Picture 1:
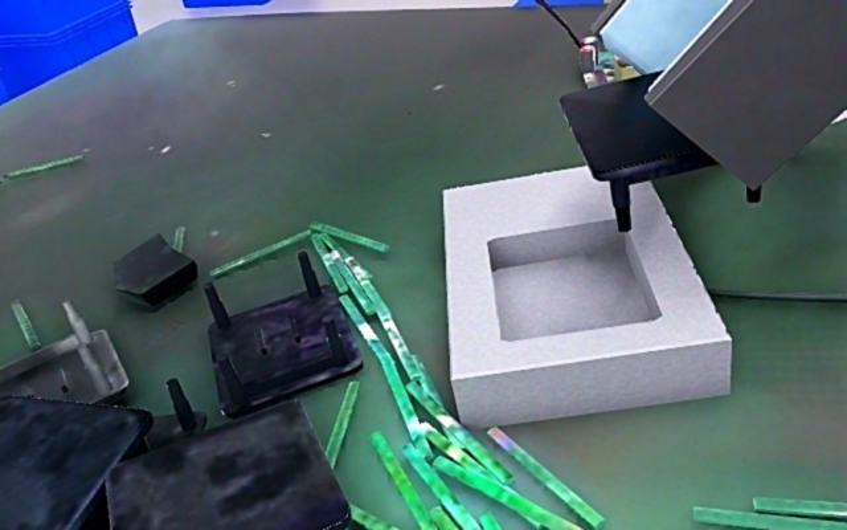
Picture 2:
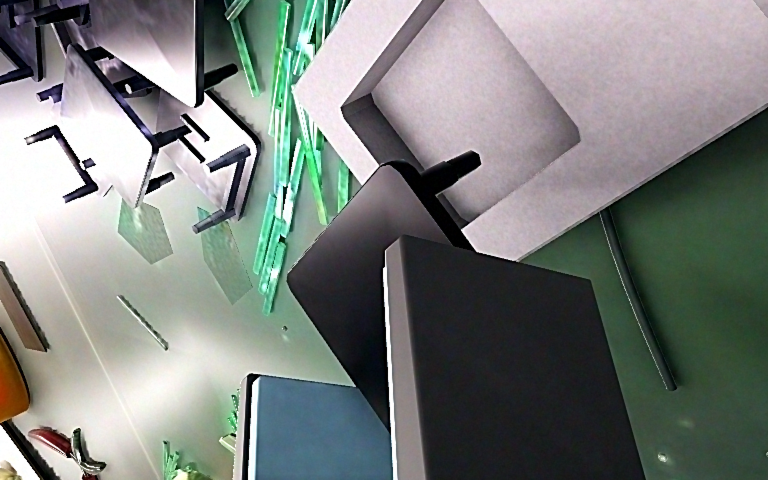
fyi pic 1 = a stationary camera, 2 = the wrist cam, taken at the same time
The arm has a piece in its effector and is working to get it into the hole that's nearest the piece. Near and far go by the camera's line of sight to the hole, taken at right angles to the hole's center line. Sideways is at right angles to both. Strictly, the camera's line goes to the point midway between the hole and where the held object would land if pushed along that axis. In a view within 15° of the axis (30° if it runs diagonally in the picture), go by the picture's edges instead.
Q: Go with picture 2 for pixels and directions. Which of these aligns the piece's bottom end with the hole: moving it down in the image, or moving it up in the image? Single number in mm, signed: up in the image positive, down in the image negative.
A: +26
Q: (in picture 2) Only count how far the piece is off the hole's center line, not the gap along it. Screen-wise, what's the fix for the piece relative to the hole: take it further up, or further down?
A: Take it further up on the screen.
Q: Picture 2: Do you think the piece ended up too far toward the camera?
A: Yes
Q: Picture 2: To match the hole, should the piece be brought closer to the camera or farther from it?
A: Farther
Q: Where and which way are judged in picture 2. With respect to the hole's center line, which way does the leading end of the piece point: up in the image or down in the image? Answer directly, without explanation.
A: down
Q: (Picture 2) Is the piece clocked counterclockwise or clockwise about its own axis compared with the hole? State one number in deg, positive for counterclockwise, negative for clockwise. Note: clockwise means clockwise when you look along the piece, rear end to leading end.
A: +2
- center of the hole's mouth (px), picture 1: (566, 275)
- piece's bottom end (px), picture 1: (665, 177)
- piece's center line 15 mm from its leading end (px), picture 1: (660, 120)
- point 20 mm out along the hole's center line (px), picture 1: (558, 208)
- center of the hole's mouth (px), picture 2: (444, 122)
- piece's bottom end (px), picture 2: (465, 278)
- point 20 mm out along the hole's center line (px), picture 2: (379, 160)
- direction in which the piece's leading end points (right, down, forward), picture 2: [0.68, -0.40, 0.62]
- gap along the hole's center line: 23 mm
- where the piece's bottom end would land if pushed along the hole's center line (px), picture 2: (531, 223)
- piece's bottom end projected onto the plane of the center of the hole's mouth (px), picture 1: (667, 254)
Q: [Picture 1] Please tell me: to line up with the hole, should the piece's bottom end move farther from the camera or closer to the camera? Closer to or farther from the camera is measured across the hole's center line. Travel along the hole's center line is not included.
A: closer
